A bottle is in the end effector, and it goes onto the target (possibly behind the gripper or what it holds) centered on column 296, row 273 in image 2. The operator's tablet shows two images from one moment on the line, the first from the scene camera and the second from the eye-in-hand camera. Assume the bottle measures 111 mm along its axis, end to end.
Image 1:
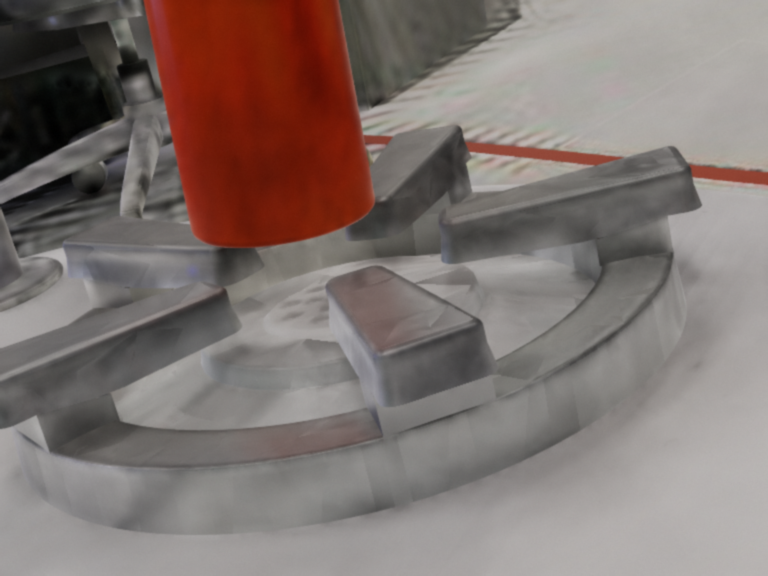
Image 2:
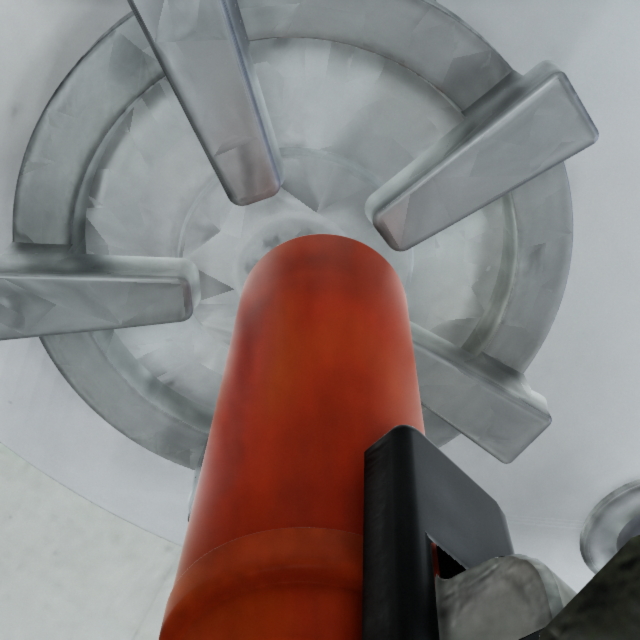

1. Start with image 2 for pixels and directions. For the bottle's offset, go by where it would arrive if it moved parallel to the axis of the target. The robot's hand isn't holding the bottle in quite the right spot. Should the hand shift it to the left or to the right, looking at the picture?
It should shift it to the left.

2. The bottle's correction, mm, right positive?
-5.8 mm

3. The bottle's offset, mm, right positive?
5.8 mm

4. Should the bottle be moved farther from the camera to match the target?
No

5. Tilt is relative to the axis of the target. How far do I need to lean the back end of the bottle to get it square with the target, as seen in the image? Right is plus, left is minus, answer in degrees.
4°

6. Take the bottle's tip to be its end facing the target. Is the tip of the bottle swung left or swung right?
It's swung right.

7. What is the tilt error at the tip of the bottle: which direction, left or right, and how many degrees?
Right, 4°
